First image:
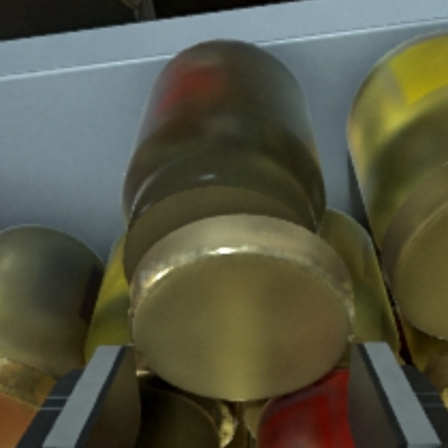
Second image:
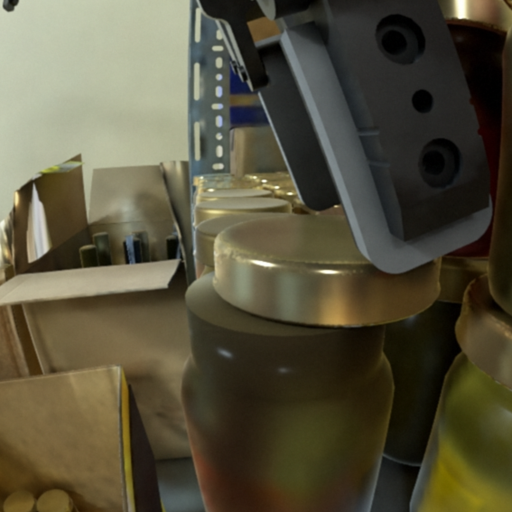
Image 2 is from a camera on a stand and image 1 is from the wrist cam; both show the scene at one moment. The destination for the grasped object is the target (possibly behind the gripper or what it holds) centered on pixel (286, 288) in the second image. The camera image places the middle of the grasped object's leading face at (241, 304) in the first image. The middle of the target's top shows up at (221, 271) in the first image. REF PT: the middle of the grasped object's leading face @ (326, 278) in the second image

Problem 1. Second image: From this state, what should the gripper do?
Shift the grasped object 9 mm left and 6 mm toward the camera. Then slide it straight on.
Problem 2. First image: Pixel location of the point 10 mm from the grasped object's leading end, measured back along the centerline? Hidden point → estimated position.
(241, 336)
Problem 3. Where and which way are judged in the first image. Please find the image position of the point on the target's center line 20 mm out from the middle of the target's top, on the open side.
(219, 340)
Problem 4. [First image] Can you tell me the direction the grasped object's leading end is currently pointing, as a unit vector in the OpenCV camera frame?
[-0.01, -0.72, 0.70]
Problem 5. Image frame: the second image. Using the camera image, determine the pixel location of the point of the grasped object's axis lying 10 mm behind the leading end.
(328, 235)
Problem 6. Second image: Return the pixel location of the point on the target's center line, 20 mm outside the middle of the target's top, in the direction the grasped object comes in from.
(287, 194)
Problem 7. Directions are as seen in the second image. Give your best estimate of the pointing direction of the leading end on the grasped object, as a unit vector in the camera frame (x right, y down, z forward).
[-0.01, 0.94, 0.35]
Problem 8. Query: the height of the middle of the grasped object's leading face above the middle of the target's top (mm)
0
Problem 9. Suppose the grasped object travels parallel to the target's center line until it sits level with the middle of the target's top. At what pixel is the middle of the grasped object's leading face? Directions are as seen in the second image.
(326, 279)
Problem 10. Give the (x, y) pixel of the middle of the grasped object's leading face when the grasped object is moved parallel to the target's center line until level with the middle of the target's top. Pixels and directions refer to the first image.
(241, 302)
